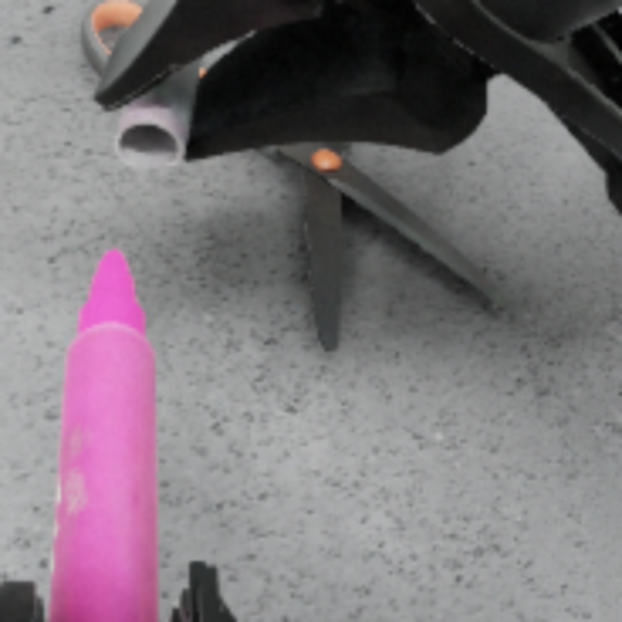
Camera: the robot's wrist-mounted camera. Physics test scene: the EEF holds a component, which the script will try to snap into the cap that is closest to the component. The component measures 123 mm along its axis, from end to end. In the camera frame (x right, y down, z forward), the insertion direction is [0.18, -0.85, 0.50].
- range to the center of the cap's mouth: 20.5 cm
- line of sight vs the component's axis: 43 degrees
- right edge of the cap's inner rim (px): (177, 152)
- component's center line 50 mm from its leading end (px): (107, 478)
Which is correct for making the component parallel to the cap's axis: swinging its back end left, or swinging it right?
left
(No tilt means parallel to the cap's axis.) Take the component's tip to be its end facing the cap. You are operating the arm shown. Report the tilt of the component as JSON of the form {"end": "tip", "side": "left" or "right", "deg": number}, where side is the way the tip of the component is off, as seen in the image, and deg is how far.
{"end": "tip", "side": "left", "deg": 8}
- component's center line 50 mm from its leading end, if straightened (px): (59, 492)
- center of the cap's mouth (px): (148, 146)
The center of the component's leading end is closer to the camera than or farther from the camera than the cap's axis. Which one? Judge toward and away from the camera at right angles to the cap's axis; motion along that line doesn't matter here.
closer
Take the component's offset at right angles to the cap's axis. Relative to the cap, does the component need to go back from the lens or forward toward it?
Back from the lens, 4.0 mm.
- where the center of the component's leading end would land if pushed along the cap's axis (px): (141, 130)
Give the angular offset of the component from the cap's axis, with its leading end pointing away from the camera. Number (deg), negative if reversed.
8
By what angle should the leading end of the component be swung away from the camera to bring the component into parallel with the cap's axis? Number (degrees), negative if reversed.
-8
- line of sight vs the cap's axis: 43 degrees
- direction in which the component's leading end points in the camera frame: [0.03, -0.80, 0.61]
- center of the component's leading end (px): (113, 251)
